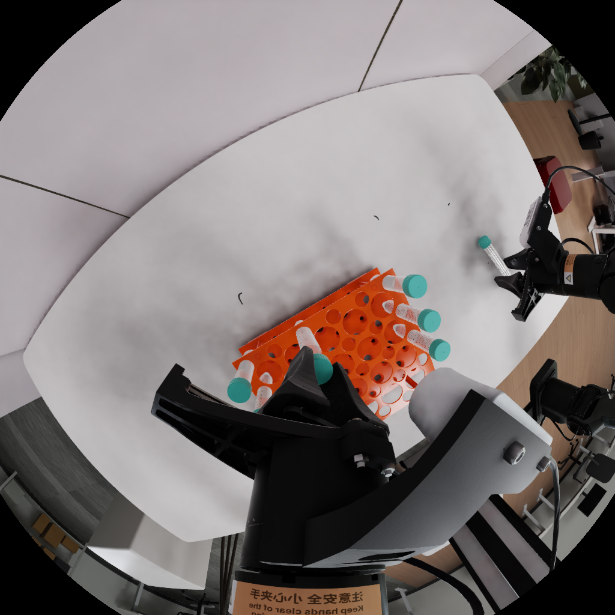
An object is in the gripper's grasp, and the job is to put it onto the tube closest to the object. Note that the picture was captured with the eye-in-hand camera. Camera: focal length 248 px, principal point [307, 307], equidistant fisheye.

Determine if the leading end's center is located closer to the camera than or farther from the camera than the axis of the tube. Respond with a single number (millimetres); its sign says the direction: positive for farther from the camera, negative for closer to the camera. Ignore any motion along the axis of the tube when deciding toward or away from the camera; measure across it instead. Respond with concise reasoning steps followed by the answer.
Leading end at [316, 366], tube at [311, 352]
Gap along the axis ≈ 21.0 mm
Pushed straight on, it lands at [312, 356]
Its miss has a component of 4.1 px farther from the camera
Scale that way ≈ 1.12 px/mm
Offset = 4.1 / 1.12 = 3.7 mm
Final answer: +3.7
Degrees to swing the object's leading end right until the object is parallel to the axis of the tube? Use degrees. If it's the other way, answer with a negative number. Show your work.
Leading end at [316, 366]
10 mm back along its center line: [318, 371]
If it were straight, that would be at [318, 371]
The difference has a component of 0.3 px right
At about 1.41 px/mm, that's 0.3 / 1.41 = 0.2 mm
Its tail end leans asin(0.2 / 10) = 1° that way, so its leading end points left
Final answer: +1
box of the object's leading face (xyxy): [302, 353, 330, 379]
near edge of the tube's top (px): [308, 343]
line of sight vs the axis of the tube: 21°
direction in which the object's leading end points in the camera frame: [-0.13, -0.16, 0.98]
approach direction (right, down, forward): [-0.11, -0.16, 0.98]
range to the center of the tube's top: 20.5 cm
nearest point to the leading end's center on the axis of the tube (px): [315, 362]
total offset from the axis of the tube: 3.7 mm
